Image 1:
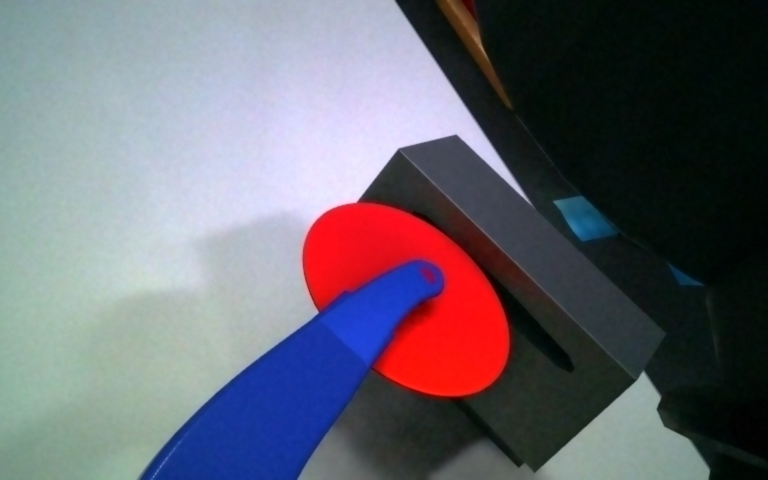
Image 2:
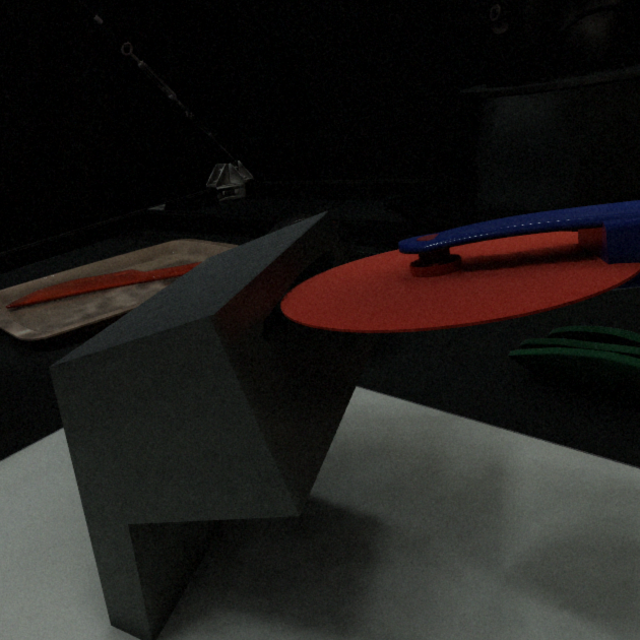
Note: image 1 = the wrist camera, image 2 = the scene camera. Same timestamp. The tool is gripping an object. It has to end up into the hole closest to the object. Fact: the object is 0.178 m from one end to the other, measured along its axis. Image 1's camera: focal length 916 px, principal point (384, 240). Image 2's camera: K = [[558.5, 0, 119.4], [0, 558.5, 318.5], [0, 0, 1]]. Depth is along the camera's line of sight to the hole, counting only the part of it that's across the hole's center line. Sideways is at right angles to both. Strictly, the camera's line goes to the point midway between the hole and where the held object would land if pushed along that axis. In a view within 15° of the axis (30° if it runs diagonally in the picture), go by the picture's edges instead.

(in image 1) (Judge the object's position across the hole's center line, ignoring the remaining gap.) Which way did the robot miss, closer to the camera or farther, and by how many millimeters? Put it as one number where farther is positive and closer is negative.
+2.6 mm
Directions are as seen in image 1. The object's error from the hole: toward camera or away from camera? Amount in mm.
Away from camera, 2.6 mm.
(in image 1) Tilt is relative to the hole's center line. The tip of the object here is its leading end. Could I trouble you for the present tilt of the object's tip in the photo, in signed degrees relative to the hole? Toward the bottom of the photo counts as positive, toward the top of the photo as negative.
-16°
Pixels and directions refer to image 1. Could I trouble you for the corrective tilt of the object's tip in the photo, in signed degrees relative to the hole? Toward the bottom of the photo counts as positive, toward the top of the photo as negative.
+16°
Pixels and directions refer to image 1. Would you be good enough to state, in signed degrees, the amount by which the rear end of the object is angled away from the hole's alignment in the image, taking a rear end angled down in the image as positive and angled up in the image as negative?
+16°
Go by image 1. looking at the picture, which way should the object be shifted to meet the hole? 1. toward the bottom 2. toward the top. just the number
1
